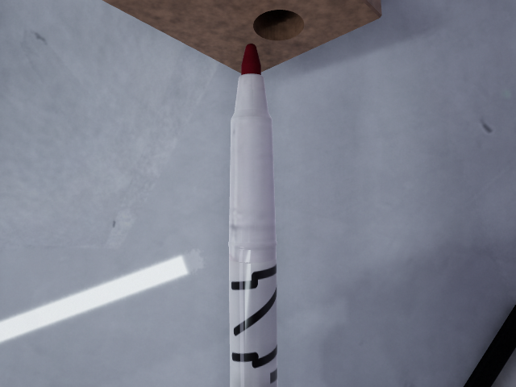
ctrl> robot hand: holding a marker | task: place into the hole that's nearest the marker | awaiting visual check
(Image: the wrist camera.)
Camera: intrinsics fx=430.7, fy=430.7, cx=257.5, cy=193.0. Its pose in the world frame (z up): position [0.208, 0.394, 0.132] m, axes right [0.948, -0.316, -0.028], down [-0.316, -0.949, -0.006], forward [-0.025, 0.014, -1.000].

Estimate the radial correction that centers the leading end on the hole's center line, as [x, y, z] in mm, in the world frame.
[5.2, -1.3, 1.5]
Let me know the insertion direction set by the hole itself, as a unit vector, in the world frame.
[0.30, 0.93, -0.22]
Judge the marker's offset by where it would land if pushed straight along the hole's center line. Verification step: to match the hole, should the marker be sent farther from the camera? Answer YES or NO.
NO
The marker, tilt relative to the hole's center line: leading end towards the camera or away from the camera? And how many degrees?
Towards, 14°
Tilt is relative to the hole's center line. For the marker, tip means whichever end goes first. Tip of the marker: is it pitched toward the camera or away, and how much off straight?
Toward, 14°
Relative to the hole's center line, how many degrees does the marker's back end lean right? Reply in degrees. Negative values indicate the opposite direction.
0
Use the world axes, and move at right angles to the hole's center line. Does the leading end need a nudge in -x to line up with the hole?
No
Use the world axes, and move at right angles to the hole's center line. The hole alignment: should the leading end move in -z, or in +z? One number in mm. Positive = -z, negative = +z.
-1.5
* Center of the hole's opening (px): (278, 26)
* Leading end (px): (250, 44)
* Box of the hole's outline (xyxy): [253, 9, 304, 40]
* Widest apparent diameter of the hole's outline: 51 px
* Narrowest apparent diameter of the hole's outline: 31 px
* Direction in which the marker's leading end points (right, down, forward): [-0.01, -1.00, -0.01]
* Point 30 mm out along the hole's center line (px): (280, 177)
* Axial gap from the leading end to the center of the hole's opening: 2.8 mm
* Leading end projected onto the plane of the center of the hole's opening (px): (250, 31)
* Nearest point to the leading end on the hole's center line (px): (278, 39)
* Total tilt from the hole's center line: 14°
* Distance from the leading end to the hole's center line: 5.6 mm
